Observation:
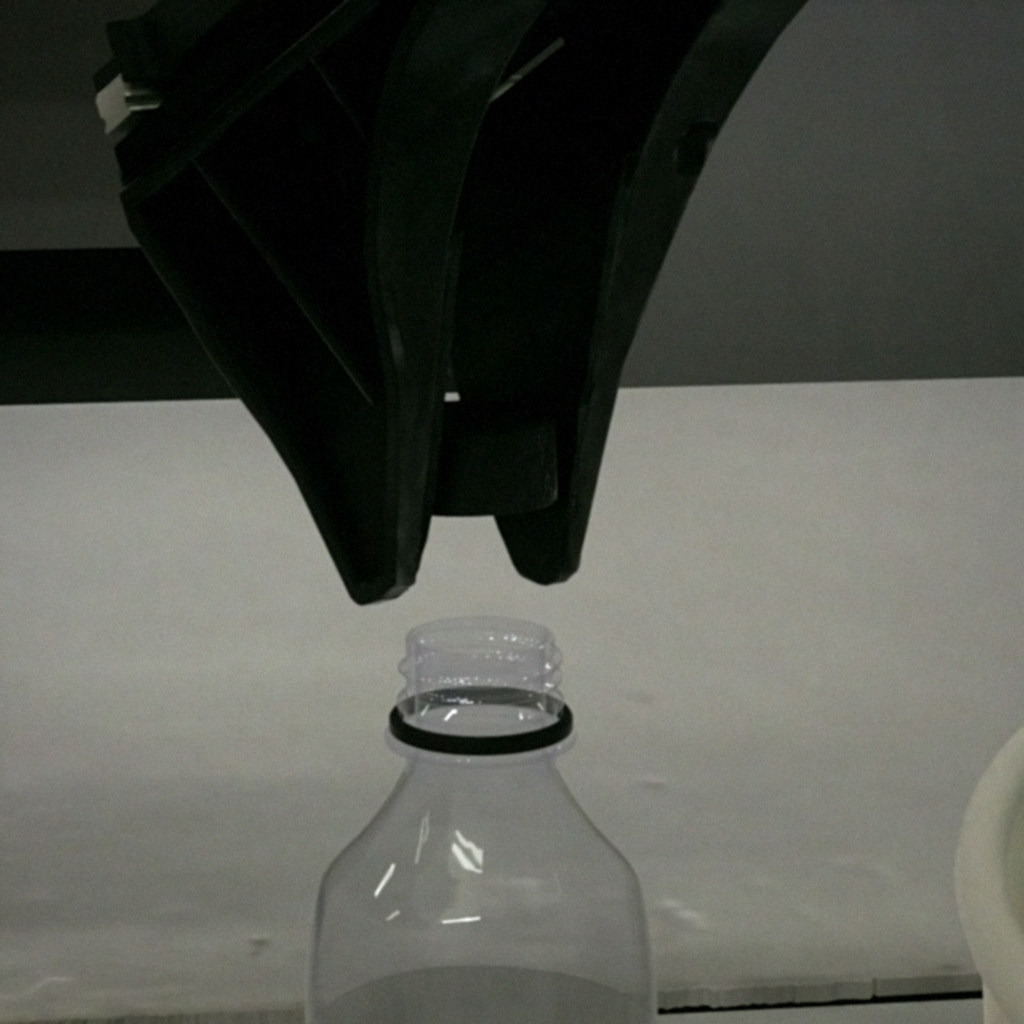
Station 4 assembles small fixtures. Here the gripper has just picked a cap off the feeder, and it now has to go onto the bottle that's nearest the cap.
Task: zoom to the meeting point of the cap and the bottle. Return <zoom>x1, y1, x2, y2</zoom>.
<zoom>250, 300, 680, 730</zoom>
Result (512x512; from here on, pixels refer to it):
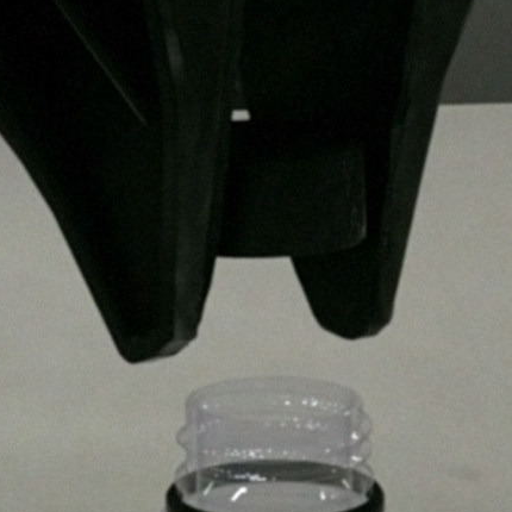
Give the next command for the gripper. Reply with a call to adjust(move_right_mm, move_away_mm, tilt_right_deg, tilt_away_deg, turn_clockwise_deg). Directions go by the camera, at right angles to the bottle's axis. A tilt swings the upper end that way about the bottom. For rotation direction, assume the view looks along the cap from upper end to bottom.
adjust(2.1, -3.3, 1, -2, 0)
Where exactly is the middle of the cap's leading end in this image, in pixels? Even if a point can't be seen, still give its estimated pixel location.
[258, 236]
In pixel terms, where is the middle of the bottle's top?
[273, 399]
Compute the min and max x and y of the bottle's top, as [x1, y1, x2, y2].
[186, 376, 361, 424]
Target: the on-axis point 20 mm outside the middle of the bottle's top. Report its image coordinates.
[273, 260]
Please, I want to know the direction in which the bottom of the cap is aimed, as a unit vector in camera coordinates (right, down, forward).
[0.01, 0.98, 0.21]
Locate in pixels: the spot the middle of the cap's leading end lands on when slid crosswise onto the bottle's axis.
[273, 241]
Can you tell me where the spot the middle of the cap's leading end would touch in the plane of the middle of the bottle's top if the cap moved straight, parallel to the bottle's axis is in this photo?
[258, 393]
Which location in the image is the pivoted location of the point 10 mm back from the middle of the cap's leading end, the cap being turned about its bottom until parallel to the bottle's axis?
[257, 166]
